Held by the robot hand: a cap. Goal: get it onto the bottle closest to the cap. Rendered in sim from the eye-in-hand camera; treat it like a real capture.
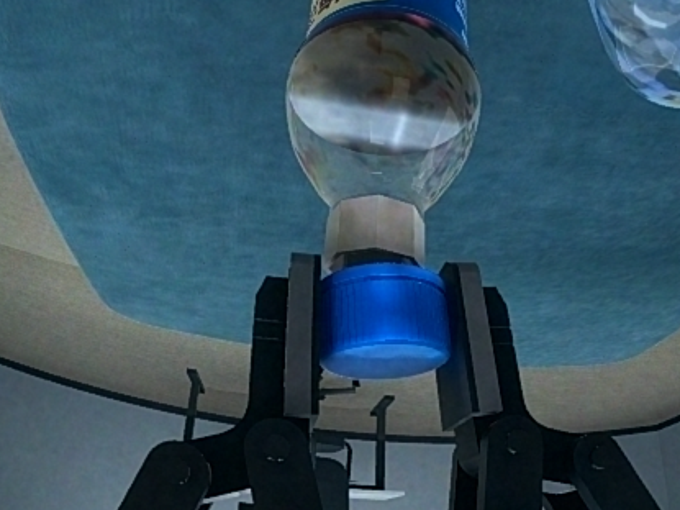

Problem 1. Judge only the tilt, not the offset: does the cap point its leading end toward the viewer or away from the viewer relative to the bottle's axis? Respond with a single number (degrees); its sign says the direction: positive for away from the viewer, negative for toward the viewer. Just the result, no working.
+1
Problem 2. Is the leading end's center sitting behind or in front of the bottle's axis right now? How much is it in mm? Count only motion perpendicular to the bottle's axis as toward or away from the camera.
in front, 3.3 mm
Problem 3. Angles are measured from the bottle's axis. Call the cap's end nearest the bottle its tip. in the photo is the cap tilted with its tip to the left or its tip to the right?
left
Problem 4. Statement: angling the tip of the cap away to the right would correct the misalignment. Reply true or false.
true
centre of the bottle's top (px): (373, 271)
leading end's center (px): (379, 292)
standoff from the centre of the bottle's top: 7.0 mm
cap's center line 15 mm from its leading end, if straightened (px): (377, 351)
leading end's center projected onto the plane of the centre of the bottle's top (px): (380, 266)
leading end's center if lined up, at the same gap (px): (372, 297)
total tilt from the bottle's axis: 5 deg
